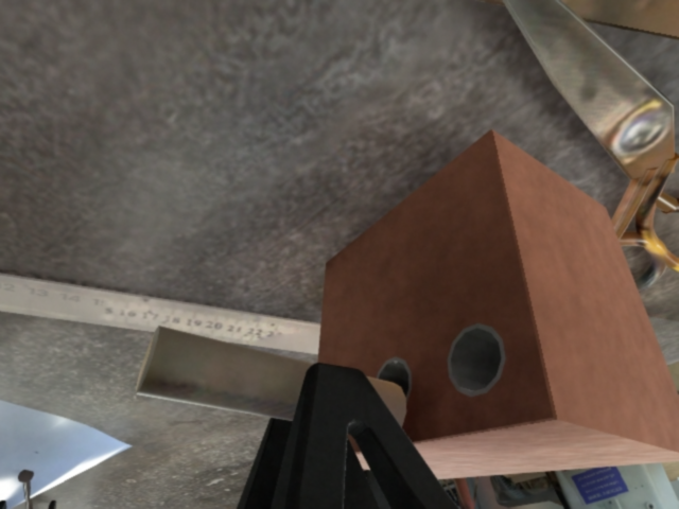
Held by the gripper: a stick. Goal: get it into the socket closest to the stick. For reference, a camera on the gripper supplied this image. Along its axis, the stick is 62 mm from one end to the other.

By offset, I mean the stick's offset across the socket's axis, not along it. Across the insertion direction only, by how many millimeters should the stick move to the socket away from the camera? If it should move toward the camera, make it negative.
+4.6 mm
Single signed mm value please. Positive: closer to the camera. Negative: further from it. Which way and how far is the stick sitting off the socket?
4.6
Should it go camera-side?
No.
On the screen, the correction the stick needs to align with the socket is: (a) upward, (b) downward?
(a) upward
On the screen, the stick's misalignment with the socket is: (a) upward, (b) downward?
(b) downward
